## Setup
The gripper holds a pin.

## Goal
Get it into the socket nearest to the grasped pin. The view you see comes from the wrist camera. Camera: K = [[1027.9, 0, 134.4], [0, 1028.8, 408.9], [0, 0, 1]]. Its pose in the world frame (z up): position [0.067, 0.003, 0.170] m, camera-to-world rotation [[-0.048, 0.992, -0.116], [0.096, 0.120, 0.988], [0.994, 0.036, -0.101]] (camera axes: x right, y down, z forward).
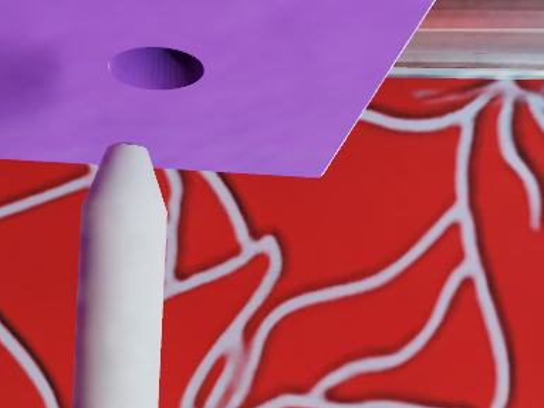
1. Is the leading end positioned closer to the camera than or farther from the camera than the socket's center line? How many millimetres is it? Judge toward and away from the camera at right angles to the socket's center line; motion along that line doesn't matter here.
closer, 4.1 mm
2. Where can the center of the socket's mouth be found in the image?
(156,69)
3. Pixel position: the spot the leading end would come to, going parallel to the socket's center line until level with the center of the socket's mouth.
(132,49)
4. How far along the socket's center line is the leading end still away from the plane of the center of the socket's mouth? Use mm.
9.5 mm
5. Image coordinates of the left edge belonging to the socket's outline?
(107,66)
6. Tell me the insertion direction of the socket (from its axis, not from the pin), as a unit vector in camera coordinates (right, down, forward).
[0.05, -0.99, 0.12]
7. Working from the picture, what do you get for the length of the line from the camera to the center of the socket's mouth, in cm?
10.6 cm
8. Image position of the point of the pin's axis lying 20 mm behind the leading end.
(117,360)
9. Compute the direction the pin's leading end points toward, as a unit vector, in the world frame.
[-0.99, -0.12, 0.01]
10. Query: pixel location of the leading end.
(127,146)
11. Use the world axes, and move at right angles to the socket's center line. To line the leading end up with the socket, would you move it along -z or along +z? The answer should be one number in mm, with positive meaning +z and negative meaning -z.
1.9
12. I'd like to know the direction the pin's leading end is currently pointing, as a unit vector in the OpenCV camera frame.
[0.05, -1.00, -0.01]
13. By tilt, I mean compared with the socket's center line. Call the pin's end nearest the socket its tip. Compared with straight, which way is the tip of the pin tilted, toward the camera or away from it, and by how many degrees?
Toward the camera, 7°
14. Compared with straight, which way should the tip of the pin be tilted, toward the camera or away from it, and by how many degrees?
Away from the camera, 7°
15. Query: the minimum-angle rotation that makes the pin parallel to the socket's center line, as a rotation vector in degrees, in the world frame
[0, -1, -7]
